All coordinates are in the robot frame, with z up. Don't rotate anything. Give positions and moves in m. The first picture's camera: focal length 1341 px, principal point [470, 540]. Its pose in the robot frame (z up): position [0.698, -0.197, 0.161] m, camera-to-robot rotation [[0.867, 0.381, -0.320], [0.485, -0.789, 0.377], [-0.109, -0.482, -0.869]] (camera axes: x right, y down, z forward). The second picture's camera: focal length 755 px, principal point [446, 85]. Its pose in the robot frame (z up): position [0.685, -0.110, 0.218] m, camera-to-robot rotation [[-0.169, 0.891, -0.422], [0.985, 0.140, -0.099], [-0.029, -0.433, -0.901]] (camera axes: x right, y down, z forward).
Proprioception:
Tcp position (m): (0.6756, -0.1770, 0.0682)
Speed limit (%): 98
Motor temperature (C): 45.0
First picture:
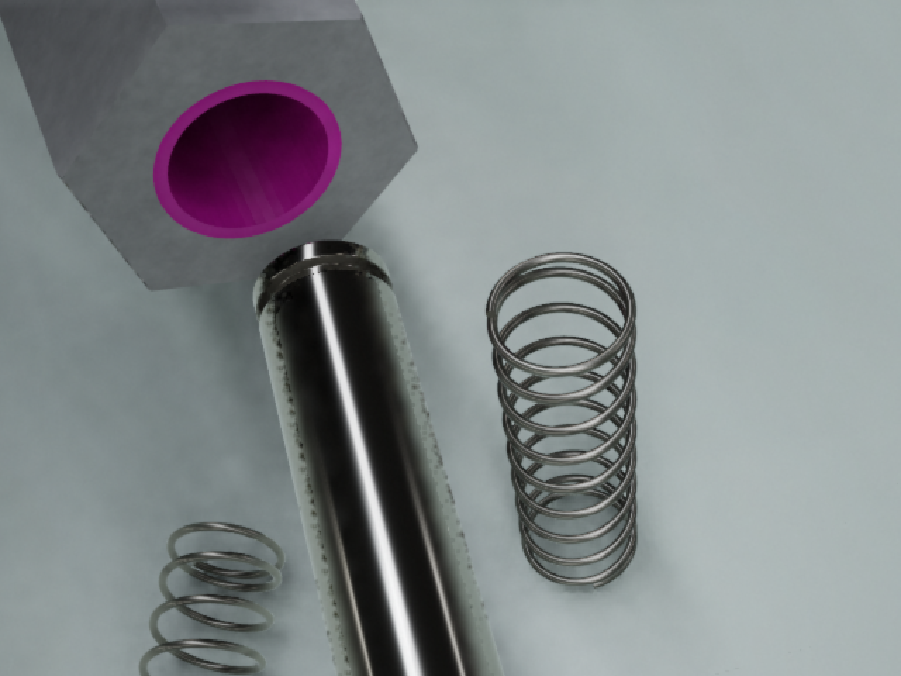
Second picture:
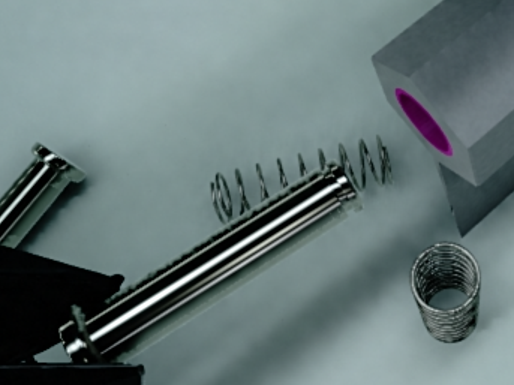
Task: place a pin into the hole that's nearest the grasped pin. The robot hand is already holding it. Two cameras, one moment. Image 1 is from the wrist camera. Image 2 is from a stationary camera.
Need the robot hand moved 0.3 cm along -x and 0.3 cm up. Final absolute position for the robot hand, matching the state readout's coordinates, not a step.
(0.6726, -0.1770, 0.0712)
